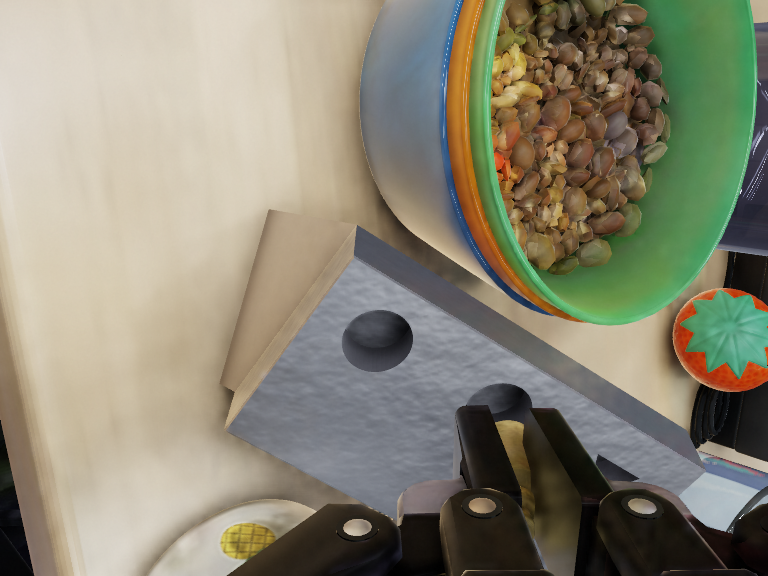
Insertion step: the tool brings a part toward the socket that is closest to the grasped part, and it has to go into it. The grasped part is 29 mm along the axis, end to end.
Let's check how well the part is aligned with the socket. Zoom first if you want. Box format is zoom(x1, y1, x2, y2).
zoom(380, 290, 600, 510)
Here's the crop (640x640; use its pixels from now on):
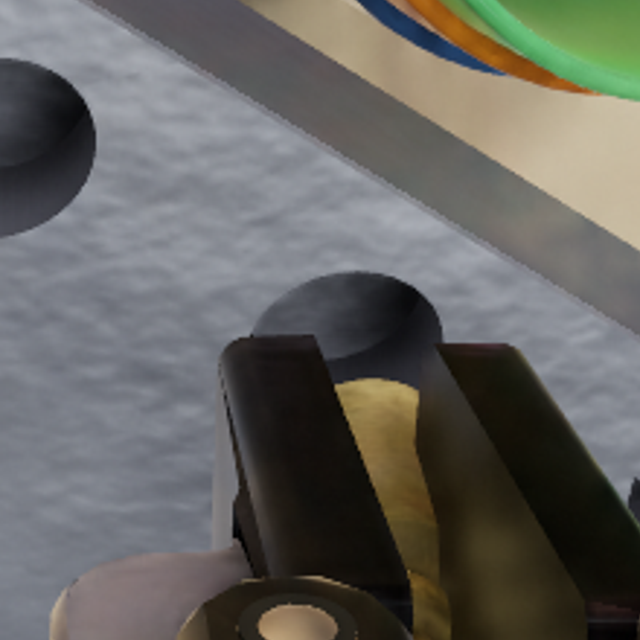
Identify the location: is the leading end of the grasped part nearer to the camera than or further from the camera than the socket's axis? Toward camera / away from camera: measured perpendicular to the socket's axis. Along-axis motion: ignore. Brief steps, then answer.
Leading end at (359,444), socket at (343,355)
Gap along the axis ≈ 22.1 mm
Pushed straight in, it lands at (329,271)
Its miss has a component of 85.5 px nearer to the camera
Scale that way ≈ 9.91 px/mm
Offset = 85.5 / 9.91 = 8.6 mm
=> Nearer
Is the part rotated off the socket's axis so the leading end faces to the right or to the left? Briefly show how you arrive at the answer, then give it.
Leading end at (359,444)
10 mm back along its center line: (367,535)
If it were straight, that would be at (375,536)
The difference has a component of 8.2 px to the left
At about 14.43 px/mm, that's 8.2 / 14.43 = 0.6 mm
Its rear end leans asin(0.6 / 10) = 3° that way, so its leading end points to the right
=> Right
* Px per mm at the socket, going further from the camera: 9.7
